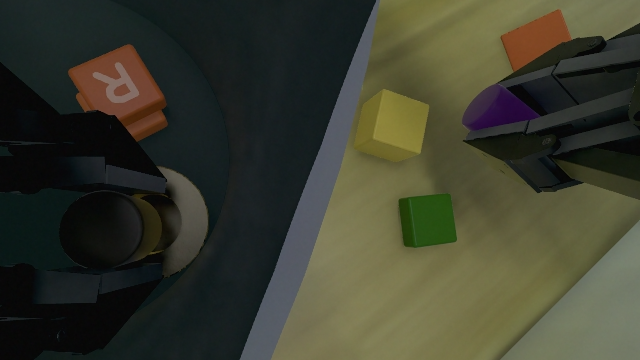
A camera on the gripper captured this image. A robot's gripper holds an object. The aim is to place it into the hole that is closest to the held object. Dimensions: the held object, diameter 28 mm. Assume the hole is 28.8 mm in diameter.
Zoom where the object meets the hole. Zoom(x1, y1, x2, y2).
zoom(40, 130, 210, 300)
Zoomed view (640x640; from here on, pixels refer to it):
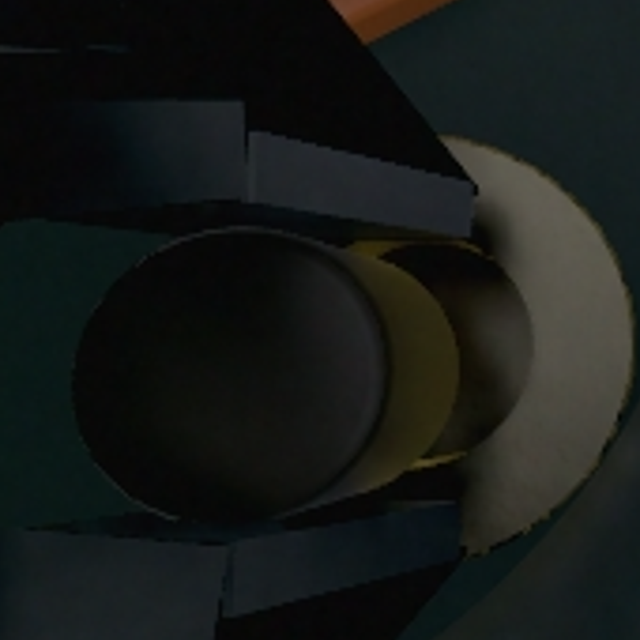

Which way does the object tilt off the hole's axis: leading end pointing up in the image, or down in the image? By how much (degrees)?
0°

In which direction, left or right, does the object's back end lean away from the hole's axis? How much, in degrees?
5° left

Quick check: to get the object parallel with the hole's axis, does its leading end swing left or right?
left

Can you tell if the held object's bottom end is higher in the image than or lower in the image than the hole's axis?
lower

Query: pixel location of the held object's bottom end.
(333, 374)

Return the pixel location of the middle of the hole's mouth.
(408, 348)

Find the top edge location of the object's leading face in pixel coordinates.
(340, 254)

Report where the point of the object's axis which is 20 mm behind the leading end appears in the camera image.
(277, 375)

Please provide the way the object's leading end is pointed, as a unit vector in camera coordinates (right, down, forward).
[-0.19, 0.12, 0.97]

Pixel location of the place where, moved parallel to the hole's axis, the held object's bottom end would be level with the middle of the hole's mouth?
(345, 373)
